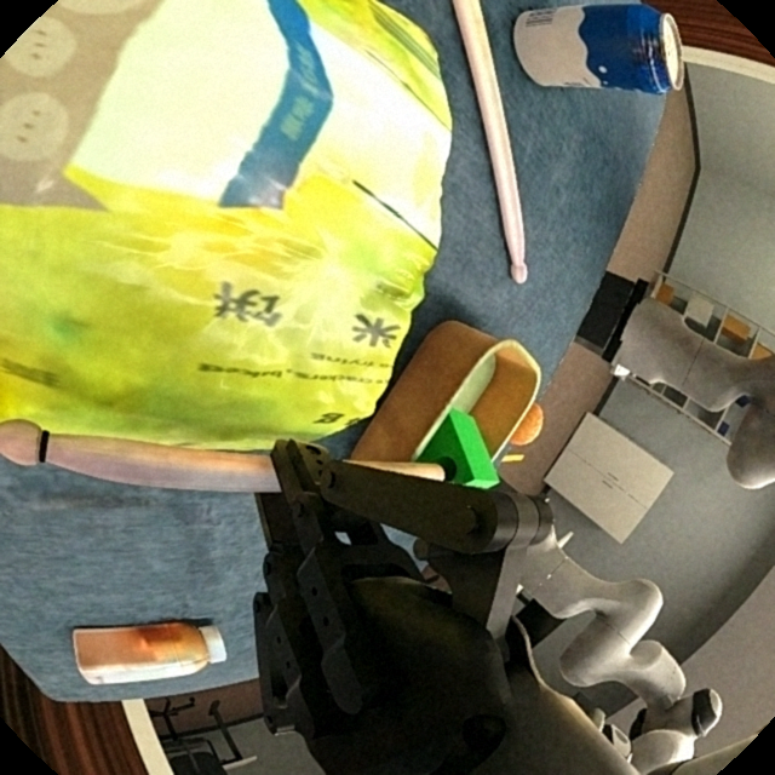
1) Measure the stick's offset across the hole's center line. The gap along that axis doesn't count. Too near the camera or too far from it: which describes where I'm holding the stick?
Too near the camera.
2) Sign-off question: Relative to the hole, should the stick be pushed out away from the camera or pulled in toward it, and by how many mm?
Out away from the camera, 2.3 mm
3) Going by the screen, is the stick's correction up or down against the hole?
The correction is up on the screen.
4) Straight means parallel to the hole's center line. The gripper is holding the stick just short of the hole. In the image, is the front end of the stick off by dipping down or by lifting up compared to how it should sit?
up
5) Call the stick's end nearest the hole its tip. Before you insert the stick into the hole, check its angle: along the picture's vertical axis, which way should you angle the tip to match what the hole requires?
Down
